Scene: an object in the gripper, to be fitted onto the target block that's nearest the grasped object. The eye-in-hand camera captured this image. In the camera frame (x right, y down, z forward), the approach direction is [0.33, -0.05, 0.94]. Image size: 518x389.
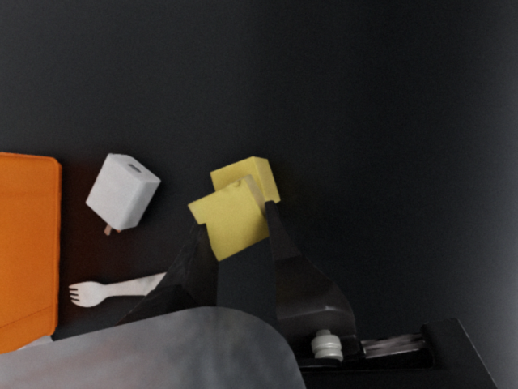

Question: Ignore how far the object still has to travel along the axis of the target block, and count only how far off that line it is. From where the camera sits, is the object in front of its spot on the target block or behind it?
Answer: in front
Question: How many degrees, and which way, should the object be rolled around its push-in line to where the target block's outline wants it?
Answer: 11° clockwise.
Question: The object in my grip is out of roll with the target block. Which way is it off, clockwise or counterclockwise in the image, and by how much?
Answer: Counterclockwise, by 11°.
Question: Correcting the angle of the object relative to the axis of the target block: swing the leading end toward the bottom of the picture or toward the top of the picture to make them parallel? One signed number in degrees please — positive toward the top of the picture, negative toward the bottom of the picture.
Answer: -6
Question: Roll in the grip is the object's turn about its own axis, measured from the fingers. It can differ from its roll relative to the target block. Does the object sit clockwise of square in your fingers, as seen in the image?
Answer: No
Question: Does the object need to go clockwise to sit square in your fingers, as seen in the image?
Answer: Yes
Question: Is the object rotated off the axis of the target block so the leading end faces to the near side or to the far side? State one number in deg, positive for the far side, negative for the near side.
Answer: 12
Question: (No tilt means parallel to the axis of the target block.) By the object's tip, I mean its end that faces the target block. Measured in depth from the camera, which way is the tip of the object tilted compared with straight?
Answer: Away from the camera
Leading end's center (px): (241, 209)
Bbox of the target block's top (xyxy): [209, 156, 267, 218]
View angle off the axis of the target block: 24°
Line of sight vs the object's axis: 14°
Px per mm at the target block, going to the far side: 1.4
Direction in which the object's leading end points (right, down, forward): [0.11, -0.12, 0.99]
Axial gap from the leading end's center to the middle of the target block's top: 8.0 mm
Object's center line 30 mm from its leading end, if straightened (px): (219, 214)
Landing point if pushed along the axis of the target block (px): (246, 207)
